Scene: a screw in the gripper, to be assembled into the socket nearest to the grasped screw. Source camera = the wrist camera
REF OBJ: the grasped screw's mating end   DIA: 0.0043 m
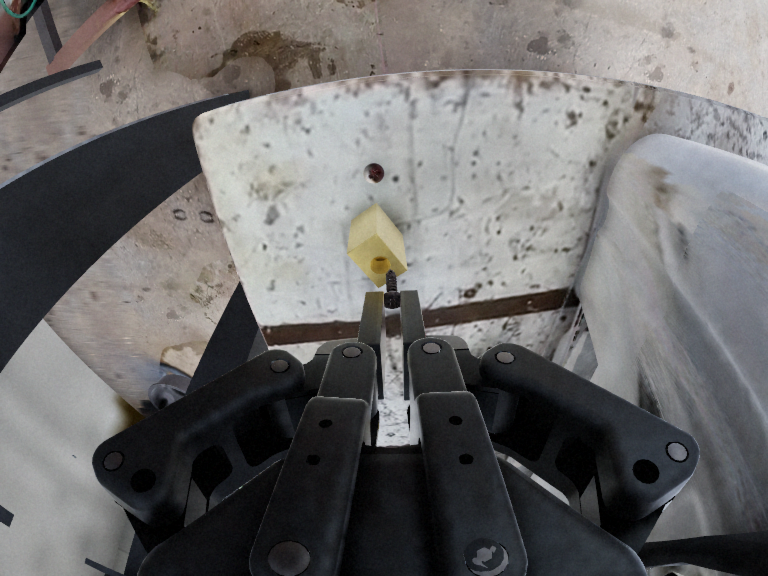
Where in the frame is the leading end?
(390, 269)

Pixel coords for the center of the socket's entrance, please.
(380, 265)

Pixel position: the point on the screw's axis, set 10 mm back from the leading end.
(391, 289)

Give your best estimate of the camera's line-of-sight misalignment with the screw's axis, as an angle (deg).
50

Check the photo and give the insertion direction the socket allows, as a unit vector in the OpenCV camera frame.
[-0.02, -0.58, 0.82]

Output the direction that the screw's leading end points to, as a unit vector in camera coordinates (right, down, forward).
[-0.03, -0.80, 0.60]

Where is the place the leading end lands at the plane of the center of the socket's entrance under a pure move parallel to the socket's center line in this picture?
(390, 268)

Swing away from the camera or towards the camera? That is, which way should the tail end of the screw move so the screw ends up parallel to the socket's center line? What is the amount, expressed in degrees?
17° towards

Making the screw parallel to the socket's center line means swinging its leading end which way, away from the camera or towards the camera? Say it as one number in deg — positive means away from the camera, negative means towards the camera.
17

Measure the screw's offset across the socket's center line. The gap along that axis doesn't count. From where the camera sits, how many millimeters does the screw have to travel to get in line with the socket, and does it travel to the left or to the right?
4.0 mm, to the left

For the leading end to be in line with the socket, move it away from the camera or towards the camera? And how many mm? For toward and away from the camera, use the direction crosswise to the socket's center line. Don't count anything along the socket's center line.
1.5 mm towards
